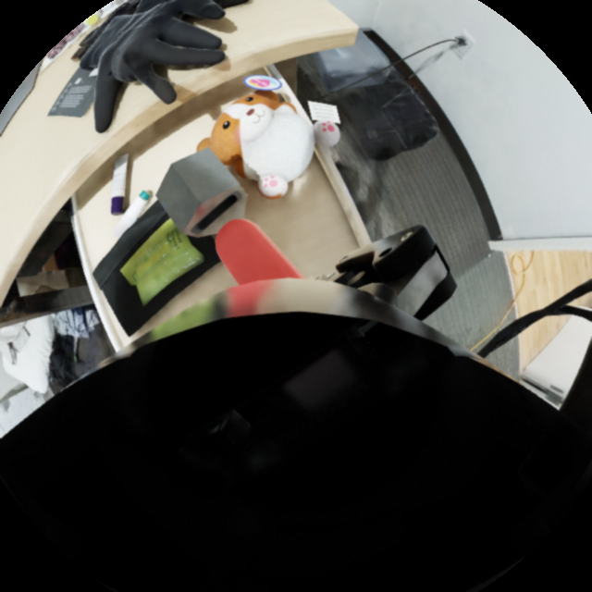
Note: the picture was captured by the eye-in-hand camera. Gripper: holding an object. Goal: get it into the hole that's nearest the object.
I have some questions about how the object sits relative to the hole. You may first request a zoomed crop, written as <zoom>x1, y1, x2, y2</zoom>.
<zoom>180, 170, 330, 320</zoom>
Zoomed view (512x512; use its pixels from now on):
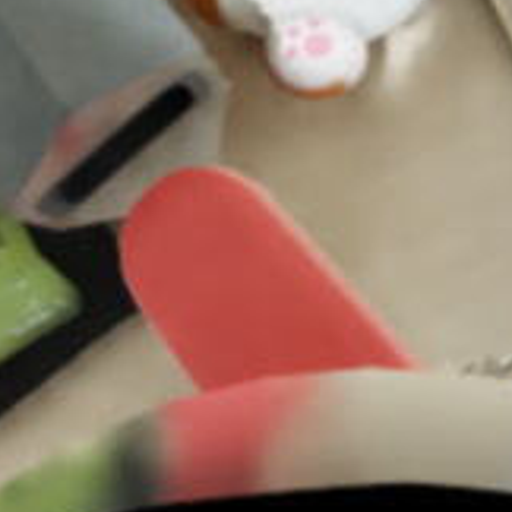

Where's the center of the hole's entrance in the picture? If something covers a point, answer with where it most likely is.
[123, 146]

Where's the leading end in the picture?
[155, 191]

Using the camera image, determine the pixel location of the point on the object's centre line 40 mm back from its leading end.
[271, 336]

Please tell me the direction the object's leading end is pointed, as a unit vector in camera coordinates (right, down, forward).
[-0.62, -0.78, -0.12]

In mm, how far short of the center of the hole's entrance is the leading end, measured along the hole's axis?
11.9 mm

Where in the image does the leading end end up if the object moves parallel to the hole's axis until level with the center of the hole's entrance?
[124, 150]

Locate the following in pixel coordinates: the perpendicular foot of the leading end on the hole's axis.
[155, 186]

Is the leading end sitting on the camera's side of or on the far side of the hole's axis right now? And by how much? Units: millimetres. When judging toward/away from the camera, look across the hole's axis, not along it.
far side, 2.5 mm

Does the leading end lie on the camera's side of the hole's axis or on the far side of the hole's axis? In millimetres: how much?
far side, 2.5 mm

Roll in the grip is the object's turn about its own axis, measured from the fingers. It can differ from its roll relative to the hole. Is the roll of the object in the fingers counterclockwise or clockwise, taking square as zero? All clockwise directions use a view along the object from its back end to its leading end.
counterclockwise

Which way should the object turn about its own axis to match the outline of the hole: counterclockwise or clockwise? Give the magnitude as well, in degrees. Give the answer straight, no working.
clockwise, 15 degrees

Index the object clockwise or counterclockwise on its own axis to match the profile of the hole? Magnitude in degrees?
clockwise, 15 degrees

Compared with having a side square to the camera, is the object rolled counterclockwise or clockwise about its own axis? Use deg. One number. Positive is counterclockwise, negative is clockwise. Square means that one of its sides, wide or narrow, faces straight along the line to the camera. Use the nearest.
23

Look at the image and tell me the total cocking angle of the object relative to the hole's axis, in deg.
1 degree

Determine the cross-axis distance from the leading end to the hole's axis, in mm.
2.5 mm
